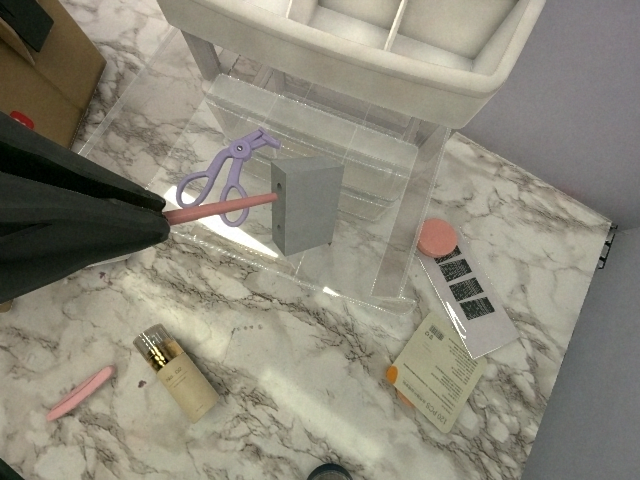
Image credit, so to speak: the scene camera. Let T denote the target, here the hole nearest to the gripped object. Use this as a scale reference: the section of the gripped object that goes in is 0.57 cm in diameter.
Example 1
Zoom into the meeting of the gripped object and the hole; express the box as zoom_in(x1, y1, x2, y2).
zoom_in(200, 140, 310, 250)
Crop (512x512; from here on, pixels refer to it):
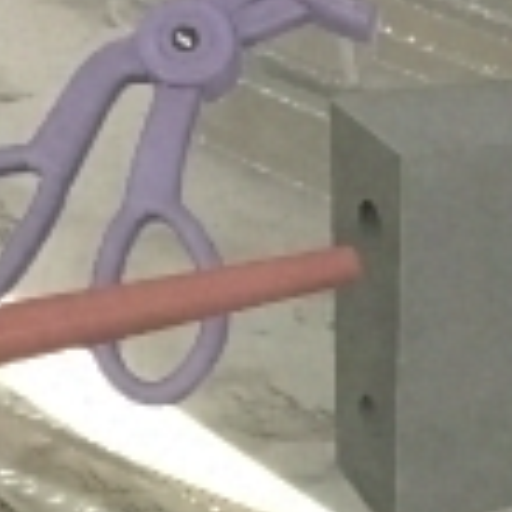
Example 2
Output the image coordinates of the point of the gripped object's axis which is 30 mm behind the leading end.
(99, 315)
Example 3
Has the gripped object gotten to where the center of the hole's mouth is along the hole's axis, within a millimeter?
no
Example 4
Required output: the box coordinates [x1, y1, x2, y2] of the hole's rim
[359, 199, 382, 252]
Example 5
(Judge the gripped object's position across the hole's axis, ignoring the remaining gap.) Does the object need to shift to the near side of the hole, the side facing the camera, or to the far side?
far
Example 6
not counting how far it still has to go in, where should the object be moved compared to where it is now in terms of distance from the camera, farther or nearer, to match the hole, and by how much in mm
farther, 5.8 mm
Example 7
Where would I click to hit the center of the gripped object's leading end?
(356, 263)
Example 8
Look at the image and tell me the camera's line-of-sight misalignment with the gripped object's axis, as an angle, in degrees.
68 degrees
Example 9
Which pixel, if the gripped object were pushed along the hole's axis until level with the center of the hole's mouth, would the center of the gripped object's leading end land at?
(395, 256)
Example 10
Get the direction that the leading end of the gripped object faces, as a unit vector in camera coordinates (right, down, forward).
[0.83, -0.28, 0.49]
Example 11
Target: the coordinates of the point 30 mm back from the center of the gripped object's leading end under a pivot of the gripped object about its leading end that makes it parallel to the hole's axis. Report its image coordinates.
(98, 309)
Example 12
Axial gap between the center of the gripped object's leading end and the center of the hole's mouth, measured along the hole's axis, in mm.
5.3 mm
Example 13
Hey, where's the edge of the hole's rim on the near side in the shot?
(381, 224)
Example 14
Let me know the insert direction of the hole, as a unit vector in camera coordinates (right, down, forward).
[0.83, -0.26, 0.49]
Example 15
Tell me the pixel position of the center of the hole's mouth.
(370, 226)
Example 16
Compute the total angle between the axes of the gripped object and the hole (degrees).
1 degree
